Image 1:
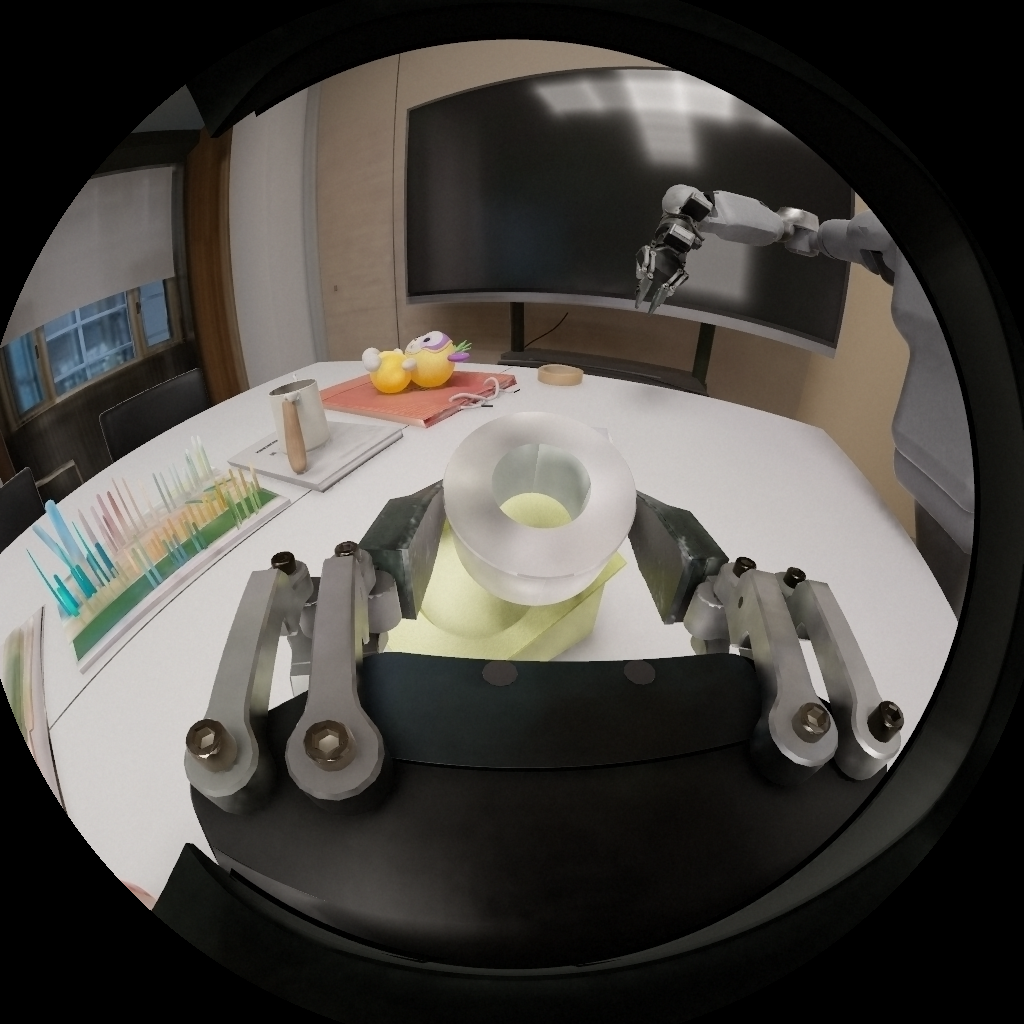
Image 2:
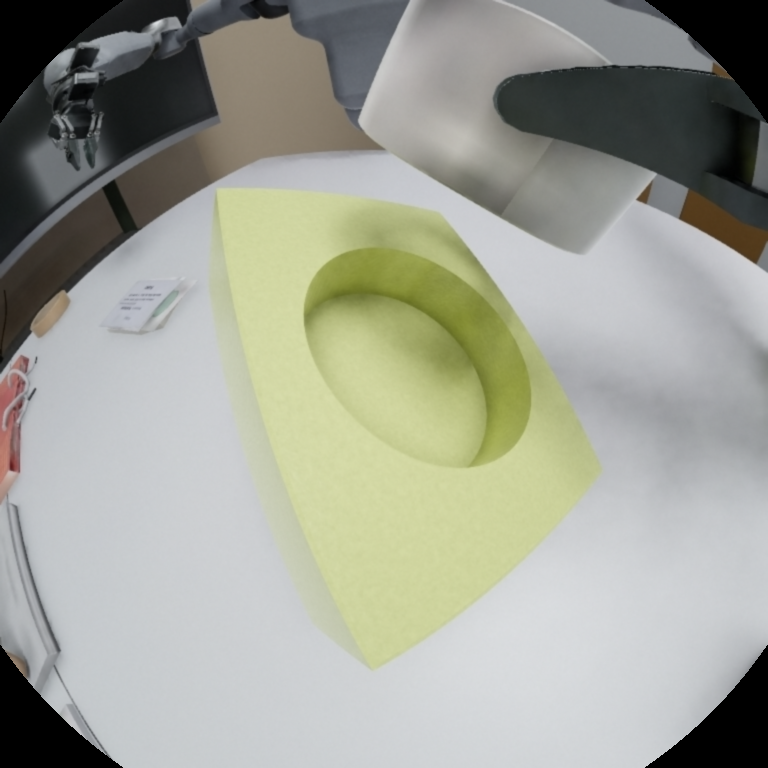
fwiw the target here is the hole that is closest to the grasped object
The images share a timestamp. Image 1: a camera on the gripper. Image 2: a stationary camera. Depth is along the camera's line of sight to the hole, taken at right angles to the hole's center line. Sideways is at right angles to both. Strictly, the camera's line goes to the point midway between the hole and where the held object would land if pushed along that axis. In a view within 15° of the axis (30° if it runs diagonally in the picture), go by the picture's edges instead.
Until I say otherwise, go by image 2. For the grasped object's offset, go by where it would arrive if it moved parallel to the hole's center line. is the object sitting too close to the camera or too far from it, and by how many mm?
too far from the camera, 21.7 mm
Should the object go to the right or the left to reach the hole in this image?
The right
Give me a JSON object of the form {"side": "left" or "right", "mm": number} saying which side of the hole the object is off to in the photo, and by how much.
{"side": "left", "mm": 15.5}
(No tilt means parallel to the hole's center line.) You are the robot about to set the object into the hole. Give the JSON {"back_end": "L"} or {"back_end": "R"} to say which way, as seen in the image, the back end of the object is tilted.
{"back_end": "L"}
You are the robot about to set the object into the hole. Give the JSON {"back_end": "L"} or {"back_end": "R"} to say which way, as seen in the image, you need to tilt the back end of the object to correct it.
{"back_end": "R"}
